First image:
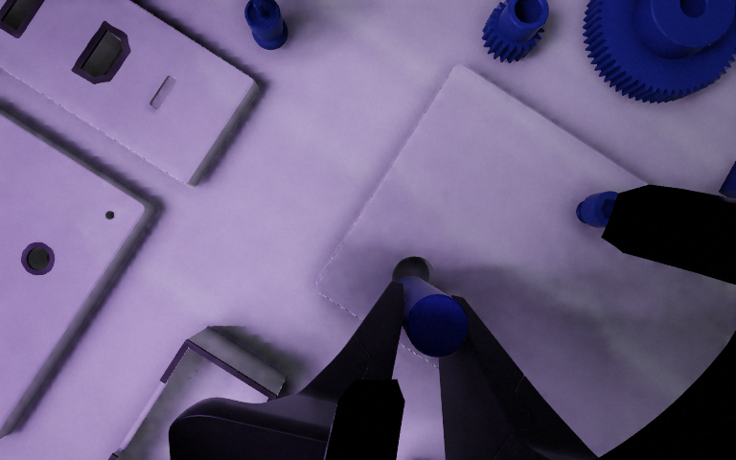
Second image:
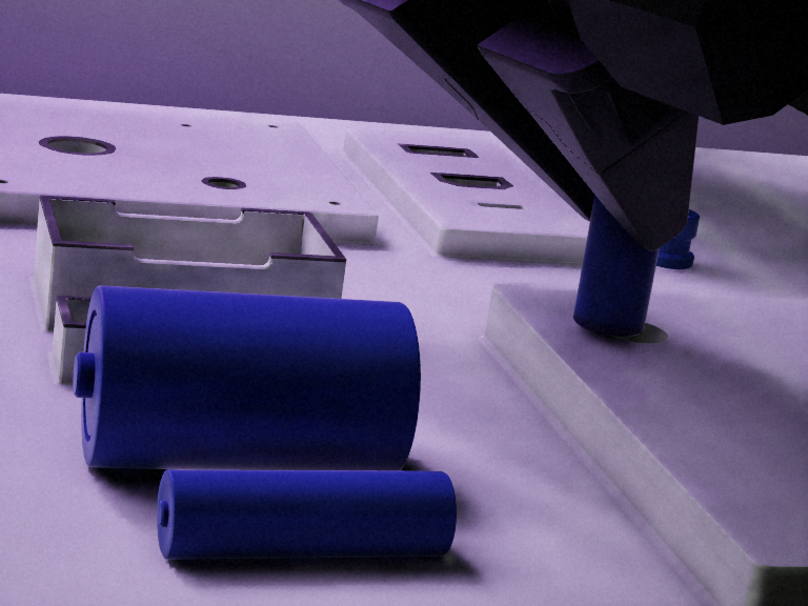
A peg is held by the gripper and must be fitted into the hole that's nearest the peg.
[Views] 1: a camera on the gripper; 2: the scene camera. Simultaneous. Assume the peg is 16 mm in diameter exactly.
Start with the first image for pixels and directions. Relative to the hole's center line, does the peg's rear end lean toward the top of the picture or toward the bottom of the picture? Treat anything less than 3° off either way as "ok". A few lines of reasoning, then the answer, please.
Leading end at (409, 296)
30 mm back along its center line: (424, 311)
If it were straight, that would be at (423, 311)
The difference has a component of 0.1 px toward the bottom of the picture
At about 3.3 px/mm, that's 0.1 / 3.3 = 0.0 mm
Its rear end leans asin(0.0 / 30) = 0° that way
=> ok
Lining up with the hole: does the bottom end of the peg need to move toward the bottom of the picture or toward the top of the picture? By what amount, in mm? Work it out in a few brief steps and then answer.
Leading end at (409, 296), hole at (414, 278)
Gap along the axis ≈ 1.6 mm
Pushed straight in, it lands at (409, 296)
Its miss has a component of 17.5 px toward the bottom of the picture
Scale that way ≈ 2.6 px/mm
Offset = 17.5 / 2.6 = 6.7 mm
=> Up, 6.7 mm
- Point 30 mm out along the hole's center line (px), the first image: (428, 288)
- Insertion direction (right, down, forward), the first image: [-0.03, 0.02, 1.00]
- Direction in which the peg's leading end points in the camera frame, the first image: [-0.04, 0.02, 1.00]
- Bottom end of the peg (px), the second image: (608, 325)
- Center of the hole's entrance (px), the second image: (631, 330)
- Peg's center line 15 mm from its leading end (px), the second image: (619, 261)
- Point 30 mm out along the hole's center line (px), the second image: (654, 202)
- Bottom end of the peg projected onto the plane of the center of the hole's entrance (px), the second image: (606, 331)
